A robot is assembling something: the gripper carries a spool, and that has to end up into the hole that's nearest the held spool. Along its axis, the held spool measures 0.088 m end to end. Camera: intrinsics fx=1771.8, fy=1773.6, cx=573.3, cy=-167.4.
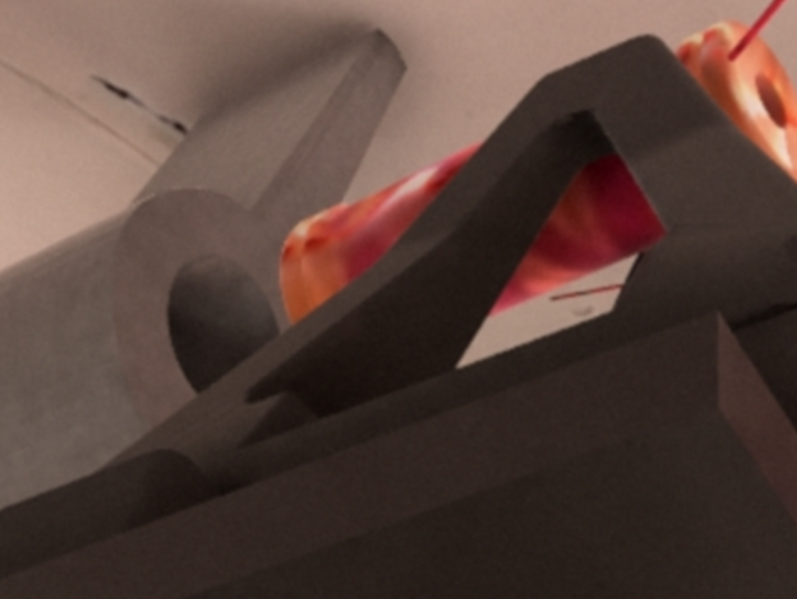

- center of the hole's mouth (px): (228, 336)
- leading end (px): (328, 300)
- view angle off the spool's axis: 56 deg
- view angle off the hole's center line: 52 deg
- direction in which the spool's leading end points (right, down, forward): [-0.82, 0.44, 0.36]
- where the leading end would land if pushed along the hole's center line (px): (212, 351)
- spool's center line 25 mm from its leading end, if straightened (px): (502, 223)
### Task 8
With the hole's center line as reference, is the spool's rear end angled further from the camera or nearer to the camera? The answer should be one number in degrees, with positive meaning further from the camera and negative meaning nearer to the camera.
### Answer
0
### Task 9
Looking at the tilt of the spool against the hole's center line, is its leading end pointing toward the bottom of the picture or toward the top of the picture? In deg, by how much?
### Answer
down, 1 deg
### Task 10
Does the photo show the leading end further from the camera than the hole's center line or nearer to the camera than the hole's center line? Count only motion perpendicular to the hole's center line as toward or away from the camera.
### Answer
nearer
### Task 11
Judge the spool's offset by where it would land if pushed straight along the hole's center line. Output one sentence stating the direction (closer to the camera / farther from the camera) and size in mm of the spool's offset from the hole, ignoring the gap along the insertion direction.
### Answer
The spool is 3.8 mm closer to the camera.
